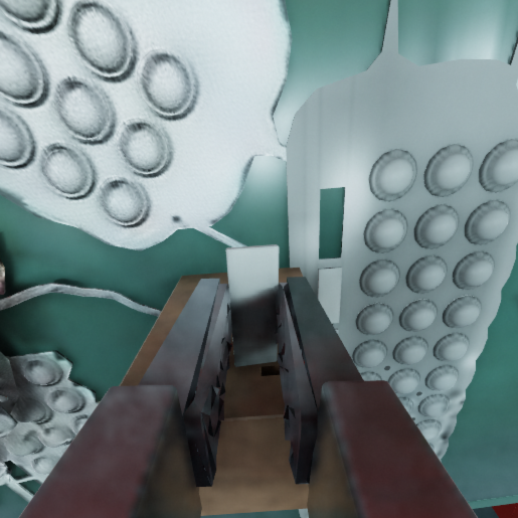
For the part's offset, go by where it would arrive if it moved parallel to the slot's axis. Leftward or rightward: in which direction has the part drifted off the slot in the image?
Leftward

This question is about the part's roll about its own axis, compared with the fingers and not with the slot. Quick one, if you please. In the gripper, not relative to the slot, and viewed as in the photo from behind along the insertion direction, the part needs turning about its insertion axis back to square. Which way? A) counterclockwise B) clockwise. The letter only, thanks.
B

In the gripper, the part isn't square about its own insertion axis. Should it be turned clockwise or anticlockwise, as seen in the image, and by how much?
clockwise, 9.7°

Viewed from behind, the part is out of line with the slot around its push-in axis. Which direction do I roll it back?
Clockwise

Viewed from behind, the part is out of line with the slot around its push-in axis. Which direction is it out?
Counterclockwise

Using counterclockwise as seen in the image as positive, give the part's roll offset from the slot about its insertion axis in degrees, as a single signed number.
9.0

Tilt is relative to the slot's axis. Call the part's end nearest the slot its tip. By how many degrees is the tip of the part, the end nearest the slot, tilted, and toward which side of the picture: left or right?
3.1° to the left

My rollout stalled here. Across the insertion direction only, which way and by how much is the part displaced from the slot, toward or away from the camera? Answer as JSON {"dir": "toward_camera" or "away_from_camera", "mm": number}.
{"dir": "away_from_camera", "mm": 3.1}
